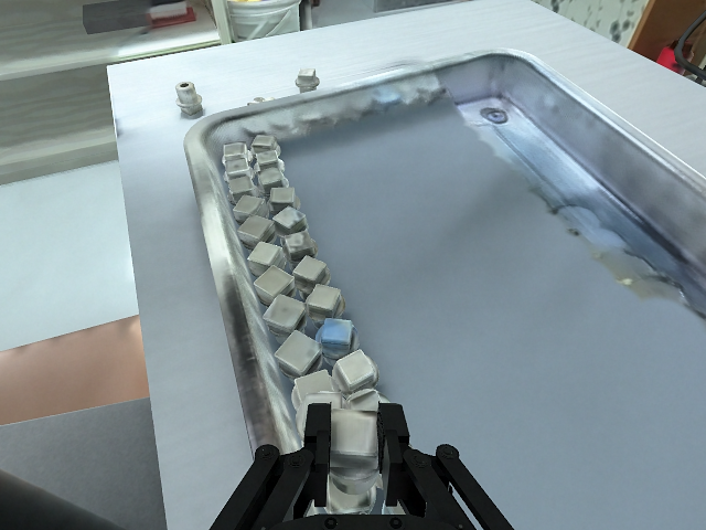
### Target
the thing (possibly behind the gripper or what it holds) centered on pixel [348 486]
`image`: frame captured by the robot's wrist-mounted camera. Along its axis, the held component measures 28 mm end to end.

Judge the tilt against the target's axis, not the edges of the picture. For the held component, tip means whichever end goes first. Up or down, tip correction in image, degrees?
Up 15°

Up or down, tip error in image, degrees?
Down 15°

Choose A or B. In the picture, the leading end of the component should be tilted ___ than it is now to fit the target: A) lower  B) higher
B

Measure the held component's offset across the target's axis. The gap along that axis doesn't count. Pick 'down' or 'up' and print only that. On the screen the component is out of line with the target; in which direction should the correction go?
up

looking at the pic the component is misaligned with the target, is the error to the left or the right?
to the right

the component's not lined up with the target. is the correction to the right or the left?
to the left

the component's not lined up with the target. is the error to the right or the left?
to the right
